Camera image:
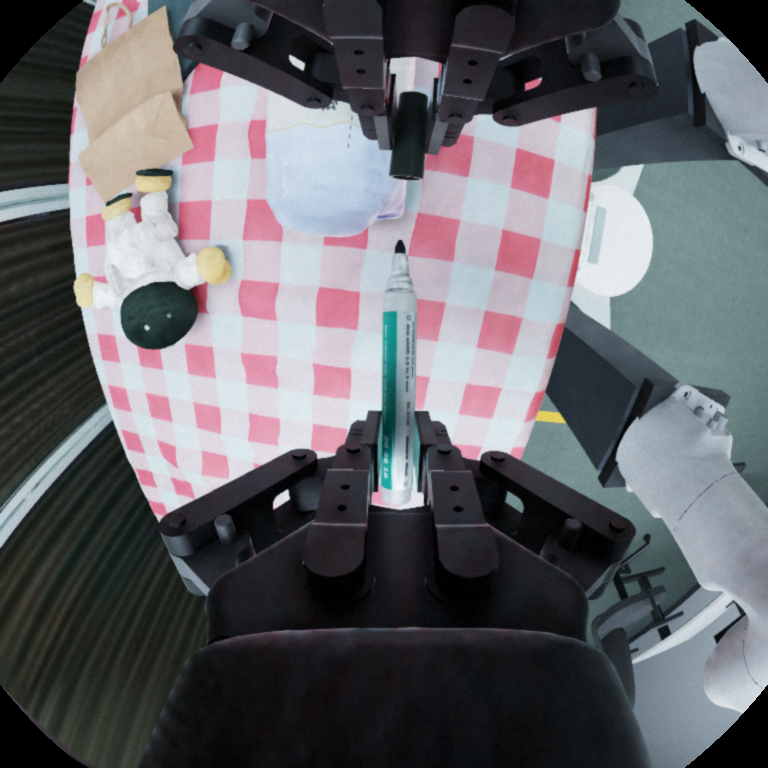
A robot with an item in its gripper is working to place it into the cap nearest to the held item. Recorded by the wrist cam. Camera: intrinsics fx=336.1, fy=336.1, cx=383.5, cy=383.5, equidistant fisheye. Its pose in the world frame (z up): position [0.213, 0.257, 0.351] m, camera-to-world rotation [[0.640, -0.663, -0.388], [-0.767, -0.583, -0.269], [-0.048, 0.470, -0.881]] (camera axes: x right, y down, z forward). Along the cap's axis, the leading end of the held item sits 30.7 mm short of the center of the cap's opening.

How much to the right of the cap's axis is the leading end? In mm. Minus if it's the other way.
-0.1

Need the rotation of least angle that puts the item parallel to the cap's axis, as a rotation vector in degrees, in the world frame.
[13, -18, -5]

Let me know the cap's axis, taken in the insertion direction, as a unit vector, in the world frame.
[0.82, 0.58, 0.00]

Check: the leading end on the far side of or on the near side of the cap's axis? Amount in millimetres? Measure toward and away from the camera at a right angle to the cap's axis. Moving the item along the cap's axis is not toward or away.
Unclear from this view: probably between 9.0 mm to the near side and 9.0 mm to the far side. I'd look again from closer, or from another side.

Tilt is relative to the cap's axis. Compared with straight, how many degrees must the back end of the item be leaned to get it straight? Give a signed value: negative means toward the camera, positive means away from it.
+22°

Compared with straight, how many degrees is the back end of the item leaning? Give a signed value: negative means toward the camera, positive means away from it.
-22°

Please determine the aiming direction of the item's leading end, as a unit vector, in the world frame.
[0.71, 0.60, -0.38]

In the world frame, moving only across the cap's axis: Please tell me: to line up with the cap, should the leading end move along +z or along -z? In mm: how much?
Hard to tell from this view: probably between 4.0 mm -z and 14.0 mm +z. A closer look or another angle would help.
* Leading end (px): [400, 240]
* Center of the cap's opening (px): [406, 178]
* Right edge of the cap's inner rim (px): [419, 179]
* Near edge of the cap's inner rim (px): [406, 176]
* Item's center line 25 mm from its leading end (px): [400, 290]
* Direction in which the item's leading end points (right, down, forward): [0.01, -0.99, -0.10]
